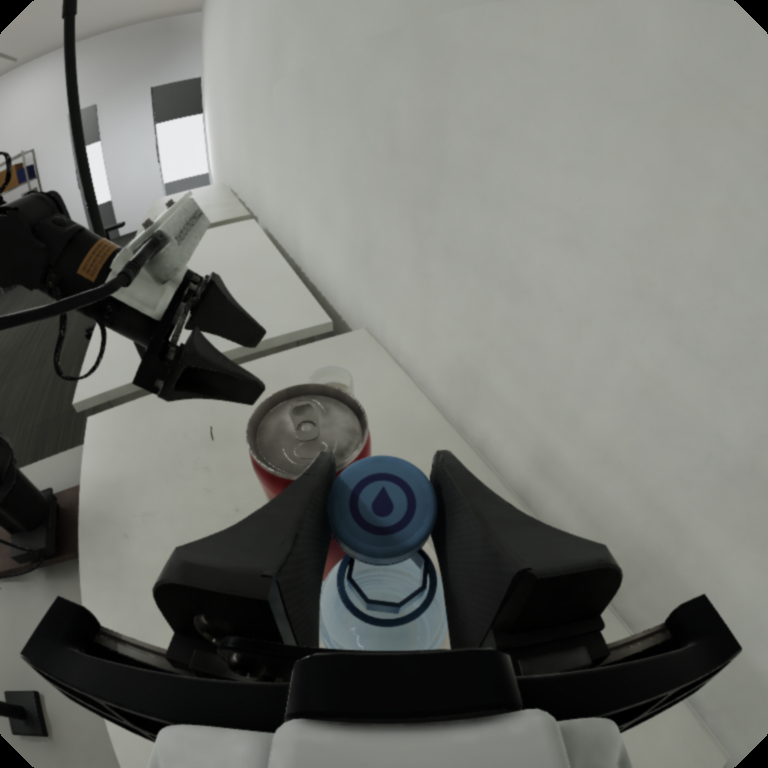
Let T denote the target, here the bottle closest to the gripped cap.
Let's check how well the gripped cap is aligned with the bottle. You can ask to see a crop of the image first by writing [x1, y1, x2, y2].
[280, 410, 520, 650]
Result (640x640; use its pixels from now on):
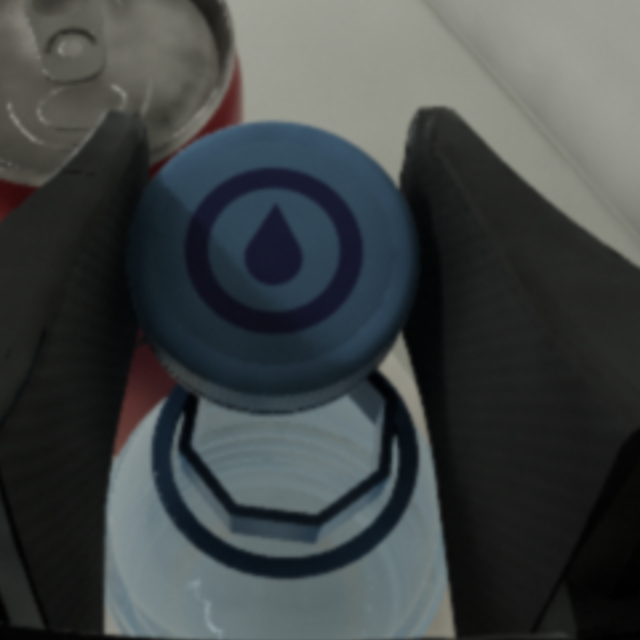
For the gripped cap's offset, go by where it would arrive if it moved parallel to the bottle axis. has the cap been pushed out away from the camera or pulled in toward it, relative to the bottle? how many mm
pushed out away from the camera, 15 mm
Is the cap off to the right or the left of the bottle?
It's off to the left.
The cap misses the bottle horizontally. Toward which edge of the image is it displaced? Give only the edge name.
left
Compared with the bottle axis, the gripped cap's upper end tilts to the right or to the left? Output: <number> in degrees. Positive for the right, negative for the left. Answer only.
+1
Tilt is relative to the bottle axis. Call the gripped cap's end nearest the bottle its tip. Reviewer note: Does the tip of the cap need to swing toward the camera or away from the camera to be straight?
The tip needs to swing 11° toward the camera.
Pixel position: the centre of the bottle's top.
[288, 423]
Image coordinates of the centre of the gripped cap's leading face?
[270, 283]
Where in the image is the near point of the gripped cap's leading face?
[258, 416]
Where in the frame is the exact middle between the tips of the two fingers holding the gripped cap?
[271, 194]
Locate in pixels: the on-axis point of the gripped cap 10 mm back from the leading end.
[273, 258]
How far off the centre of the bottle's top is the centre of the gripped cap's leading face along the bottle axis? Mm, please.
6 mm
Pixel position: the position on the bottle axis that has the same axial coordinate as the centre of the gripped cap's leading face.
[290, 405]
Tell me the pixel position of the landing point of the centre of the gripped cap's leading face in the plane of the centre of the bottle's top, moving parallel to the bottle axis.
[269, 307]
